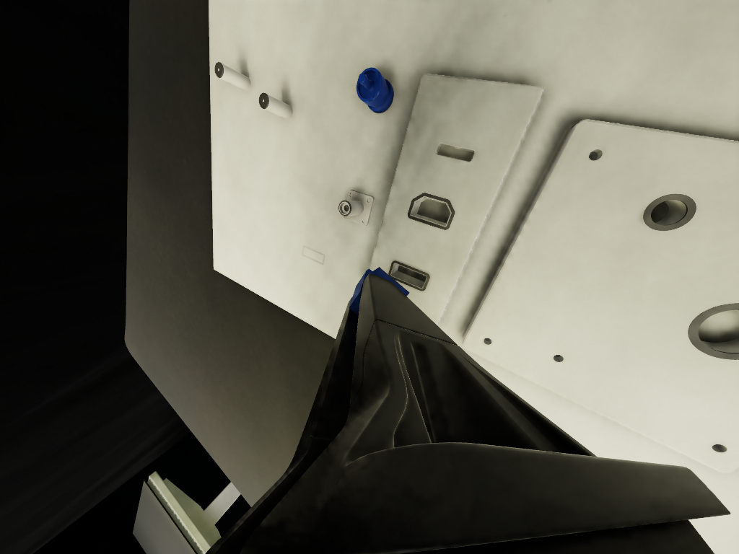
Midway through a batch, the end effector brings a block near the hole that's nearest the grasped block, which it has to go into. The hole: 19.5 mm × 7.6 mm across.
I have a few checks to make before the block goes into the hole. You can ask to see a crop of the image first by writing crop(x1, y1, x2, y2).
crop(360, 230, 460, 330)
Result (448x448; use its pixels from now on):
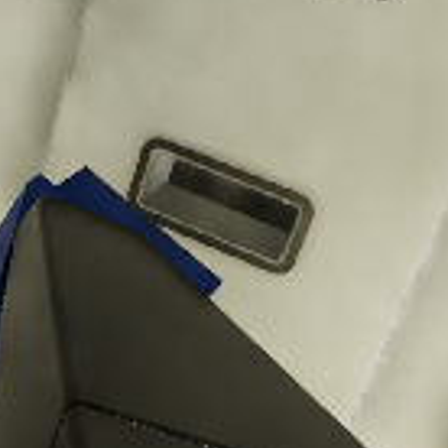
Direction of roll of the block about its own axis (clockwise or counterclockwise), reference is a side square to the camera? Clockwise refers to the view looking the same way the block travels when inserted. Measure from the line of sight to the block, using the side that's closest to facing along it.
Counterclockwise
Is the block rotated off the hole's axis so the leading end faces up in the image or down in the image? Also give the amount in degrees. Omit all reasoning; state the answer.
Up, 3°
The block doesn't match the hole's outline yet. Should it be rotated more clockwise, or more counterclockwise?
It should be rotated more counterclockwise.
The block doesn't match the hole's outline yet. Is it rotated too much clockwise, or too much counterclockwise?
It's rotated too much clockwise.
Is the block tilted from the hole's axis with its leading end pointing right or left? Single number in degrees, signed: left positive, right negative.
-1
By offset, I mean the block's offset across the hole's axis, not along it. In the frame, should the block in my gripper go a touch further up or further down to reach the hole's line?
down
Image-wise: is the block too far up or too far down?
Too far up
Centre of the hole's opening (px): (216, 205)
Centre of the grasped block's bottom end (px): (136, 245)
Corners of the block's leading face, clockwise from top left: (85, 165), (223, 281), (186, 324), (53, 211)
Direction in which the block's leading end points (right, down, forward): [0.46, -0.32, 0.83]
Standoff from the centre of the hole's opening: 28.4 mm
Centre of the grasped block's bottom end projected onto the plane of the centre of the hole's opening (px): (217, 178)
